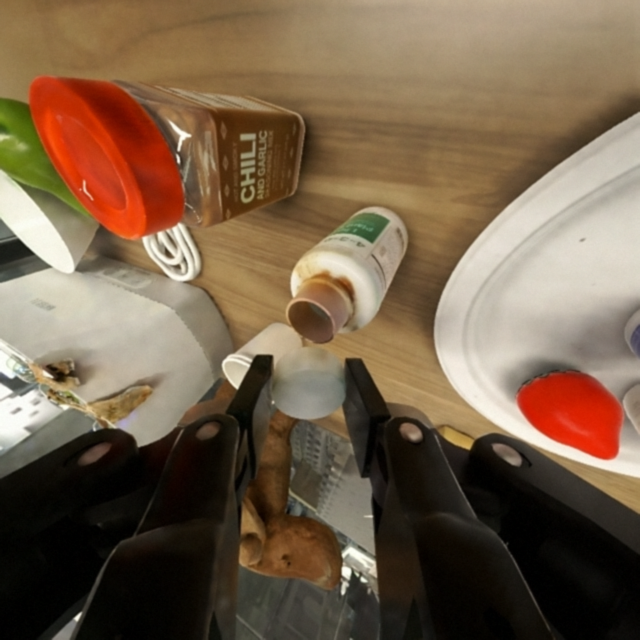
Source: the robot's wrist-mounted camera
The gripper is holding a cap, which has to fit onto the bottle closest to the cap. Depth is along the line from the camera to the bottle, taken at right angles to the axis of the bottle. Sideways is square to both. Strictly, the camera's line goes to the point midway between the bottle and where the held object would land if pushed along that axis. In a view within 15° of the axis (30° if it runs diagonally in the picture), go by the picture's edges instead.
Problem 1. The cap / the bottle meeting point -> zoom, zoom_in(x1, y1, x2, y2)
zoom_in(230, 260, 400, 430)
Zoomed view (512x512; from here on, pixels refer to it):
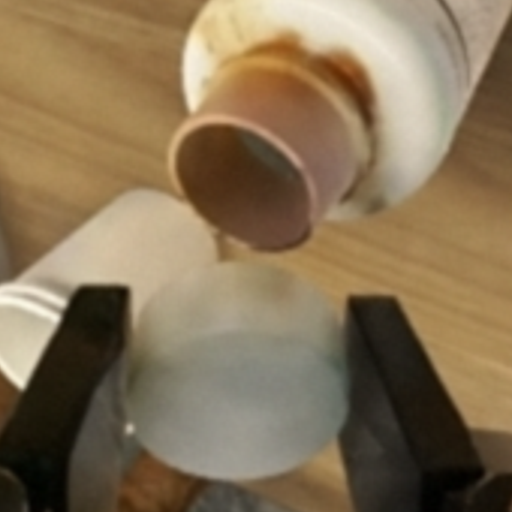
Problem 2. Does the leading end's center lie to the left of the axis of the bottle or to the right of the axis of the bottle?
Right
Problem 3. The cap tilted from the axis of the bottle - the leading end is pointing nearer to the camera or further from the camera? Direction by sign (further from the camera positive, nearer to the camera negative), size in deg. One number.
19
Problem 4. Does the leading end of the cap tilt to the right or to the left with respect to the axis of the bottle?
Left
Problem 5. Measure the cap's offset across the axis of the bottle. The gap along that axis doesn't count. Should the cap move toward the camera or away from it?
toward
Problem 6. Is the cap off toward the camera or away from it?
away
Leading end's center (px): (238, 340)
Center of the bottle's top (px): (240, 189)
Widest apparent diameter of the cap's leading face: 208 px
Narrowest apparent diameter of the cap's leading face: 151 px
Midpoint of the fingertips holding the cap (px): (237, 348)
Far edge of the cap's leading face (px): (203, 406)
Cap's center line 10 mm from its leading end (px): (238, 402)
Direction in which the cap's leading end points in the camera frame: [-0.04, -0.54, 0.84]
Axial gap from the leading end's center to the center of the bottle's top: 11.5 mm
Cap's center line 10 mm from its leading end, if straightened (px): (200, 401)
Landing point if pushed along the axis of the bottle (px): (276, 280)
